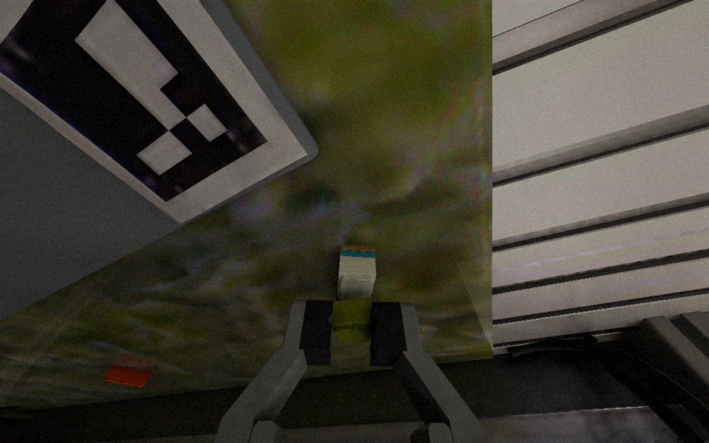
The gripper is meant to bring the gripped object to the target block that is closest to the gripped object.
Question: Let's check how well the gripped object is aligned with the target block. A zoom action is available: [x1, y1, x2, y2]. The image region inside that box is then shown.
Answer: [320, 270, 420, 370]
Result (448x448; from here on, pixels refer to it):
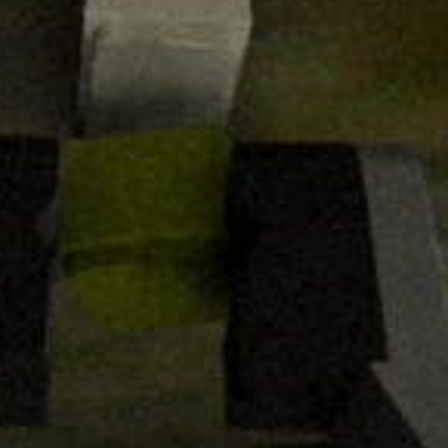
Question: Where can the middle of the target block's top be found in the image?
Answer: (155, 107)
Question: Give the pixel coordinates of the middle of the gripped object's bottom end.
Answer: (156, 172)
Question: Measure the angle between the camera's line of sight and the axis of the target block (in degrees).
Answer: 58°
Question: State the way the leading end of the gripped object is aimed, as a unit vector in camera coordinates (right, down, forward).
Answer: [0.00, -0.69, 0.73]
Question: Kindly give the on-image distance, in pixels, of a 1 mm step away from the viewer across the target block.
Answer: 5.6
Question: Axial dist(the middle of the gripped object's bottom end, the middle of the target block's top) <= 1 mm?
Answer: No
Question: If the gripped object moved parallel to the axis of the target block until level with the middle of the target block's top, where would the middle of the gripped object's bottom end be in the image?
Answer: (157, 106)
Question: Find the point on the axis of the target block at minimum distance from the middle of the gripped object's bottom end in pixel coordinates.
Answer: (154, 173)
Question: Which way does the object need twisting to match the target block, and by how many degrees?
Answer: Clockwise, 20°
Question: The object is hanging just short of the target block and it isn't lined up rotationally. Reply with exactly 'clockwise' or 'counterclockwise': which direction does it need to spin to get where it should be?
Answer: clockwise
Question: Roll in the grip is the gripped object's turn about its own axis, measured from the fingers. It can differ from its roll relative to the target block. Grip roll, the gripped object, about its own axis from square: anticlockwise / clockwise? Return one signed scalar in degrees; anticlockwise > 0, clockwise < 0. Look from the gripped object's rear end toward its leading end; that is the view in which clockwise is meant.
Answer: 17
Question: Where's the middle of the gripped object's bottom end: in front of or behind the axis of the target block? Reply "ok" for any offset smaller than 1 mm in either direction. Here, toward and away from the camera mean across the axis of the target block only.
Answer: ok
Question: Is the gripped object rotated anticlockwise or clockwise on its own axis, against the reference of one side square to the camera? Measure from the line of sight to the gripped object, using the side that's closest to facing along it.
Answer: Anticlockwise
